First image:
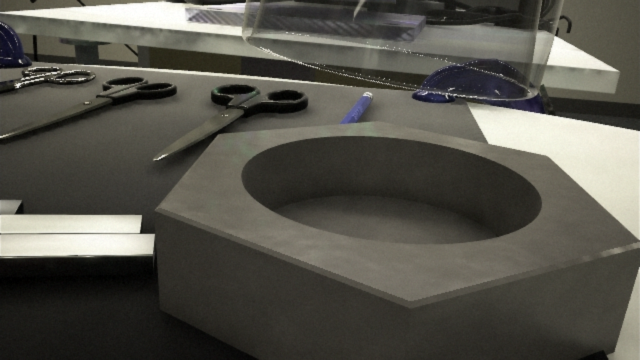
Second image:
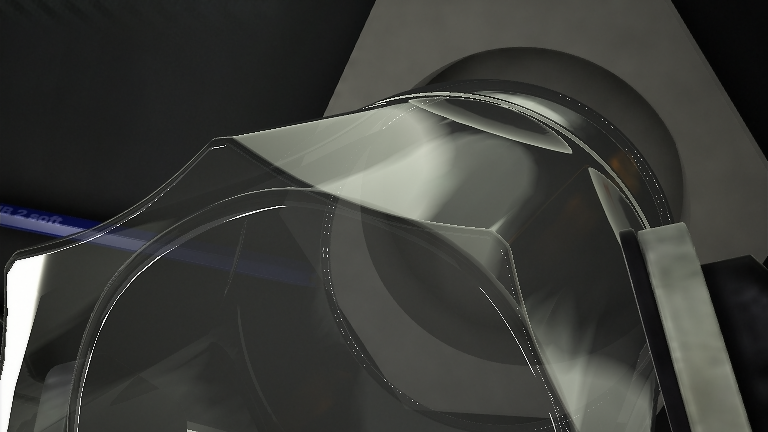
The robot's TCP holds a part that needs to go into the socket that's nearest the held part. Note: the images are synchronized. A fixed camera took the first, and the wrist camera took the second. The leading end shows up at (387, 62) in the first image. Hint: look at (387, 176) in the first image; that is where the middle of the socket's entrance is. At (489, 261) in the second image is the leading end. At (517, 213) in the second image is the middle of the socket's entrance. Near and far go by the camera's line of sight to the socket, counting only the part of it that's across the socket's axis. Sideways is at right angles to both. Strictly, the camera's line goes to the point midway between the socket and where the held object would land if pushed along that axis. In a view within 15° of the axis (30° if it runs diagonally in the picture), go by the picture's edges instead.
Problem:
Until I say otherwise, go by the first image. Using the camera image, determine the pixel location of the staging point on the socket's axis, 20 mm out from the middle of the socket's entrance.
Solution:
(395, 107)
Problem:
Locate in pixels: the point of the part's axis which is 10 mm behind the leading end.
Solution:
(395, 23)
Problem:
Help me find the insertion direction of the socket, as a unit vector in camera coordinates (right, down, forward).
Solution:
[-0.05, 0.93, 0.35]
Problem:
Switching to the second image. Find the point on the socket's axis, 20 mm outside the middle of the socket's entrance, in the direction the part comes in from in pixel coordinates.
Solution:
(507, 233)
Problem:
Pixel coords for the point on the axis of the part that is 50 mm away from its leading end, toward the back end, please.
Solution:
(439, 314)
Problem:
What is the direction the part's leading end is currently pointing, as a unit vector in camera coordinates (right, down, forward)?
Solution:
[0.28, -0.12, 0.95]
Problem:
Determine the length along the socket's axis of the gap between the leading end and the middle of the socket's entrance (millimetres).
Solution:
31.4 mm
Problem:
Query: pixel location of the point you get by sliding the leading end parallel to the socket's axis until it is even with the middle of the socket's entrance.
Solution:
(507, 225)
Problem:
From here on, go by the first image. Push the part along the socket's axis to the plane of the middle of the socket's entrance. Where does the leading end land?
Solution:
(376, 173)
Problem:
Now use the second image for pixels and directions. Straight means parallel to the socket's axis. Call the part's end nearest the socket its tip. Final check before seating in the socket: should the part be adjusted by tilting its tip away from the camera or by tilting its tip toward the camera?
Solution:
It should be adjusted by tilting its tip 6° toward the camera.
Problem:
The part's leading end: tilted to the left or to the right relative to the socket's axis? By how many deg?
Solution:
right, 4°
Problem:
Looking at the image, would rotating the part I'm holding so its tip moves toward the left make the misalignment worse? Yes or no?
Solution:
No
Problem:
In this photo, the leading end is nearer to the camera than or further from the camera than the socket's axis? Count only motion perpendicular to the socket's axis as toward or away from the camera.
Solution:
further
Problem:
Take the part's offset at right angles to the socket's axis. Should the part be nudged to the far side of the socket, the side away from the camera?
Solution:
No
